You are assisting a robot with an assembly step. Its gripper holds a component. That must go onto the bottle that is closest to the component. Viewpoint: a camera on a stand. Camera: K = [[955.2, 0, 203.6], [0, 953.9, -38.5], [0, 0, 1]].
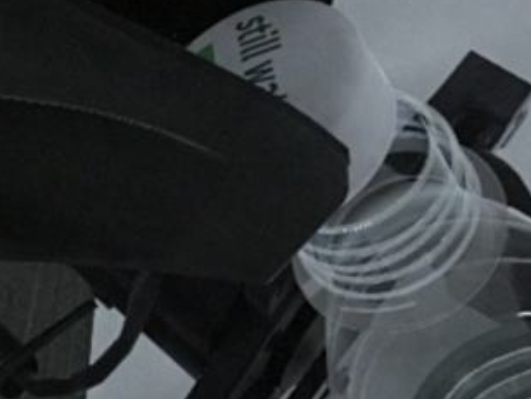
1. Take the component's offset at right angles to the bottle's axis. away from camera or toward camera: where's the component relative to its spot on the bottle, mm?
away from camera, 4.3 mm
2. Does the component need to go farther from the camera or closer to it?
Closer to the camera, by 4.3 mm.
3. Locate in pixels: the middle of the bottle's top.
(348, 152)
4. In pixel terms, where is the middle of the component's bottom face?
(287, 137)
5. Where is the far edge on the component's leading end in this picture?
(250, 75)
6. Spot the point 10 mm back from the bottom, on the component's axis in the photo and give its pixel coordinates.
(255, 90)
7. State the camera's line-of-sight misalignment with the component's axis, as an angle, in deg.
47.4
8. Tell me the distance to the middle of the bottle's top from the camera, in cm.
13.3 cm
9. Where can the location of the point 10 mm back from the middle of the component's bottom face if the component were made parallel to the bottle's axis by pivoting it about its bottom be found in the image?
(256, 90)
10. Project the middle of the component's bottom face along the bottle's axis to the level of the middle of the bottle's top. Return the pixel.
(300, 156)
